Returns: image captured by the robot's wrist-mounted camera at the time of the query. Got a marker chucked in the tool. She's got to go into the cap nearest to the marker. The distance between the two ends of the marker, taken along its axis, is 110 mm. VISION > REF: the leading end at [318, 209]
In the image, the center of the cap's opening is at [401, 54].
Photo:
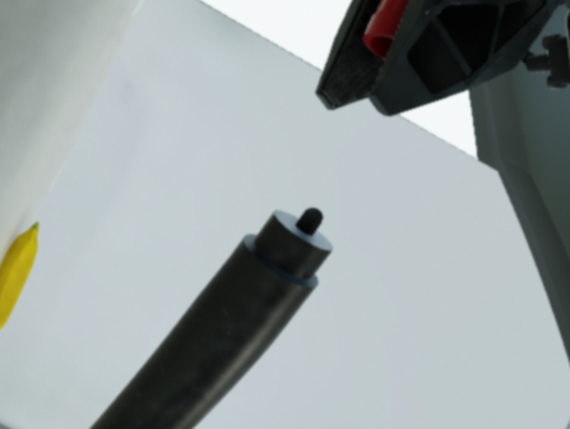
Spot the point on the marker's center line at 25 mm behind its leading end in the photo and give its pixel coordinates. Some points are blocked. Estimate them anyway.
[248, 303]
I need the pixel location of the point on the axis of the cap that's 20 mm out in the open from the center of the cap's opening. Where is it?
[362, 142]
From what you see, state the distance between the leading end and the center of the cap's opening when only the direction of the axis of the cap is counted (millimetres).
35.7
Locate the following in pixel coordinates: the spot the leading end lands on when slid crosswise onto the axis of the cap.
[327, 213]
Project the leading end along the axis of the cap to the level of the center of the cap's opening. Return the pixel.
[393, 49]
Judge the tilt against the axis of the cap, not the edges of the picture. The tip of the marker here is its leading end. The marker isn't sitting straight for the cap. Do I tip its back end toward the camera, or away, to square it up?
Toward
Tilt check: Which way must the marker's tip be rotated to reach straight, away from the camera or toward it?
The tip must be rotated 7° away from the camera.
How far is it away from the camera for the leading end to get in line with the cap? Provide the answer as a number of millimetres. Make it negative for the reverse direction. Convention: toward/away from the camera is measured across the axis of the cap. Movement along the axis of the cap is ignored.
0.8
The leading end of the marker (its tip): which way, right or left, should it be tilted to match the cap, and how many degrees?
Left, 7°
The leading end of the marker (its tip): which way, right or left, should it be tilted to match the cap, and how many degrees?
Left, 7°
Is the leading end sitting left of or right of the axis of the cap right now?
left
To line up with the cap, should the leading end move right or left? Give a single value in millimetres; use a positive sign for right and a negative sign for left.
2.0
